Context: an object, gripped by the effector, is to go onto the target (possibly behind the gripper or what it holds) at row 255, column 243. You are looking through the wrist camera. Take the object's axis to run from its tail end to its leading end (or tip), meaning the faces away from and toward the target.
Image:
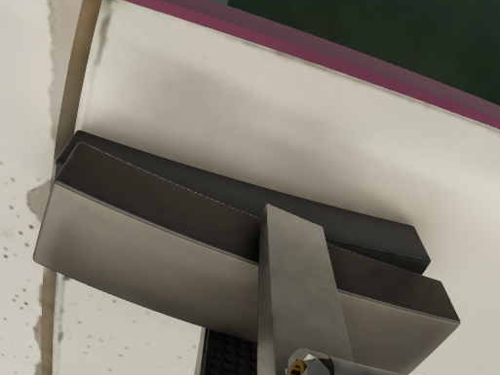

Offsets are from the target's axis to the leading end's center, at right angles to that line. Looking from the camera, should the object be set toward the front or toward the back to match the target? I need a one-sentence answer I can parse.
It should be set toward the back.
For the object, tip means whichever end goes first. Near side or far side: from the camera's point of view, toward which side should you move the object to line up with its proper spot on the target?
Far side
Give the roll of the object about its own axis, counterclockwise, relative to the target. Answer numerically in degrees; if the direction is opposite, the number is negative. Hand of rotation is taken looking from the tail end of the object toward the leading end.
-7.6
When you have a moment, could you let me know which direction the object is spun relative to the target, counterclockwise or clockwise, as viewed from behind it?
Clockwise
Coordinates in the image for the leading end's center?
(260, 260)
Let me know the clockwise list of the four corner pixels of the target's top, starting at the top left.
(54, 158), (434, 260), (394, 317), (45, 232)
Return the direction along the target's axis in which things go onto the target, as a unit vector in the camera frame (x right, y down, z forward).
[-0.10, -0.38, 0.92]
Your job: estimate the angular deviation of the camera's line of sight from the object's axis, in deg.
41.8 degrees
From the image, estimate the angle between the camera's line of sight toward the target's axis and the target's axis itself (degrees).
41.2 degrees
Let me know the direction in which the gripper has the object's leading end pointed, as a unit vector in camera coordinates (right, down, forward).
[-0.10, -0.38, 0.92]
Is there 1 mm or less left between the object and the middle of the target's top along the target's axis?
No
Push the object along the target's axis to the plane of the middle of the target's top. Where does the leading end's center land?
(259, 251)
